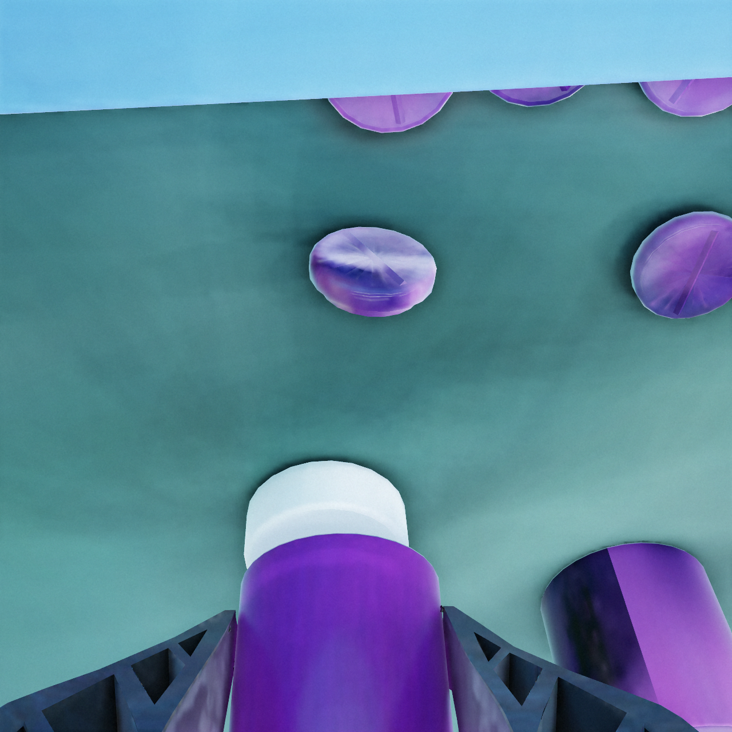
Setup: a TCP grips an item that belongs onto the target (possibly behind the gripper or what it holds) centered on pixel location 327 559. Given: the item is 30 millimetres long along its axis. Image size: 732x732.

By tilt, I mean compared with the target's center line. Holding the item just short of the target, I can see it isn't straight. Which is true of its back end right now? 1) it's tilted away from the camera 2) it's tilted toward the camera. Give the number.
1
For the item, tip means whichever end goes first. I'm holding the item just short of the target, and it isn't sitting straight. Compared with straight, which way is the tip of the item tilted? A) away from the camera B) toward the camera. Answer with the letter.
B
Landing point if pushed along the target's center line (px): (339, 572)
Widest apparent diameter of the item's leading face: 197 px
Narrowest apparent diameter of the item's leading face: 104 px
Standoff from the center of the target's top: 2.7 mm
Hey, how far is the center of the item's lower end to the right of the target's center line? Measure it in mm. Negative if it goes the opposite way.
1.7
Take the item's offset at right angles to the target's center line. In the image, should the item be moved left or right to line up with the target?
Left
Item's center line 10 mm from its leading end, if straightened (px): (342, 651)
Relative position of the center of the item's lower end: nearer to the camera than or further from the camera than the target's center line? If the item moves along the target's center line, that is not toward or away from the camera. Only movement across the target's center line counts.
Further
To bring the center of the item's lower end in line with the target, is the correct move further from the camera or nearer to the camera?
Nearer
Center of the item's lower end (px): (340, 588)
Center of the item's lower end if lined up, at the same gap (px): (327, 575)
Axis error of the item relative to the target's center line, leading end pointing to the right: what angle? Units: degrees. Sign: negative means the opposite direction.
1
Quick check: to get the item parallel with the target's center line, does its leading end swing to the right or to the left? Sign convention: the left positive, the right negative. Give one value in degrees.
1
